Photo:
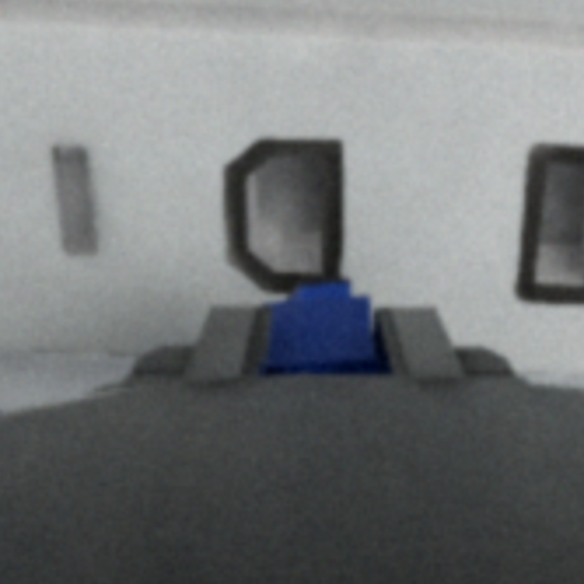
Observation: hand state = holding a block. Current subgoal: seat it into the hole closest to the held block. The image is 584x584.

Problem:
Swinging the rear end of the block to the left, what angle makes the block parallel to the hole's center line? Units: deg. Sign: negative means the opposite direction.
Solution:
3
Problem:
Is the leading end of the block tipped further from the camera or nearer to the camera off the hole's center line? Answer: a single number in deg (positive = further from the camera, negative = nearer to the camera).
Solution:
11
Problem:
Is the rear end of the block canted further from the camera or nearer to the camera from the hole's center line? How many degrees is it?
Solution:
nearer, 11 degrees
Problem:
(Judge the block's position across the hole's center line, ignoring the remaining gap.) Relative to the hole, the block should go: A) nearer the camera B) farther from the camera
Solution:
A
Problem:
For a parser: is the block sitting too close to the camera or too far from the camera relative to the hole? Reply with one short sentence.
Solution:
It is too far from the camera.
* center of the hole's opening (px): (284, 217)
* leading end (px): (322, 342)
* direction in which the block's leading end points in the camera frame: [-0.06, -0.43, 0.90]
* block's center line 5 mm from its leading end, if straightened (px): (320, 367)
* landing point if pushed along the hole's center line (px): (333, 247)
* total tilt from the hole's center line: 12 degrees
